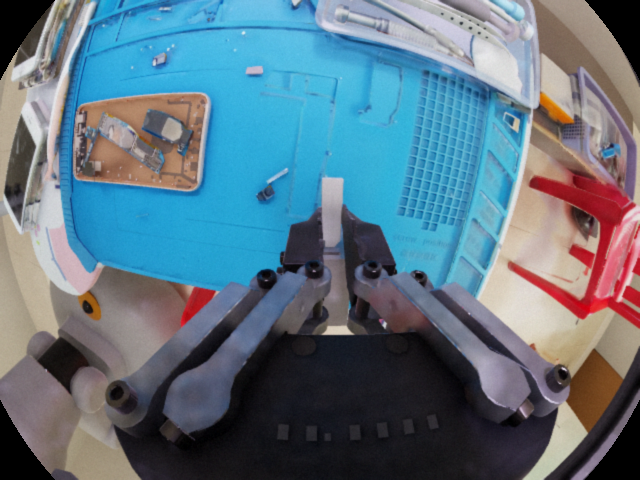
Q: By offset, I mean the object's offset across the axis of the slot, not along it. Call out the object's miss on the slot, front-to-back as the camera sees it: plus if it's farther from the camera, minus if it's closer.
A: +6.7 mm
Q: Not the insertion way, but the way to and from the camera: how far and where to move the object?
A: 6.7 mm closer to the camera
